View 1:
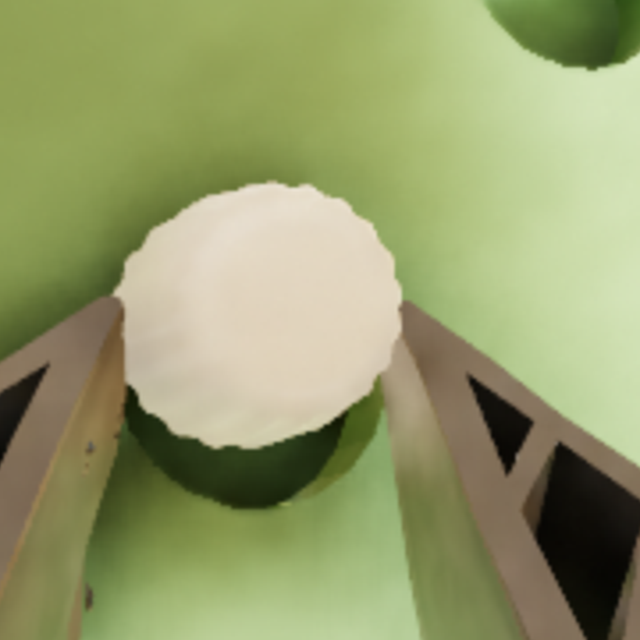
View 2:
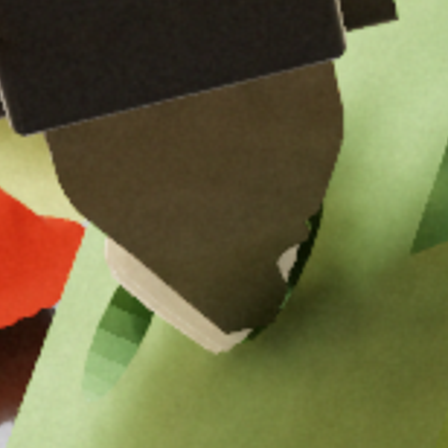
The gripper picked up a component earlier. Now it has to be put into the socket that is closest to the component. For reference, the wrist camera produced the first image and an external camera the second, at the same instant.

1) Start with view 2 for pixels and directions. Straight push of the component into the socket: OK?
No. Tilt the component's tail end 6° toward the bottom of the picture and 3° to the far side, pivoting on its leading end. Shift the component 3.0 mm toward the top of the picture. Then guide it straight in.
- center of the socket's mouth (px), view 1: (255, 369)
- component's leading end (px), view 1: (236, 324)
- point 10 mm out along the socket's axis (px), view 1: (297, 339)
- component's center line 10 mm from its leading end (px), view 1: (277, 307)
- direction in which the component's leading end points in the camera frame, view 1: [-0.31, 0.07, 0.95]
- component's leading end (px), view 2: (252, 282)
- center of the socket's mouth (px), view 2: (276, 259)
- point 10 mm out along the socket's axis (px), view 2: (186, 216)
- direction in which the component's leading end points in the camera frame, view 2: [0.80, 0.49, 0.35]
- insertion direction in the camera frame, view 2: [0.86, 0.41, 0.30]
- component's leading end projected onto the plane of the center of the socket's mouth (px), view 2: (262, 287)
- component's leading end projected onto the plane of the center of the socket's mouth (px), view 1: (232, 328)

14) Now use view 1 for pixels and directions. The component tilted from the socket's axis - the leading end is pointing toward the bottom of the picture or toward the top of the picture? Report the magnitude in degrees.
6° up
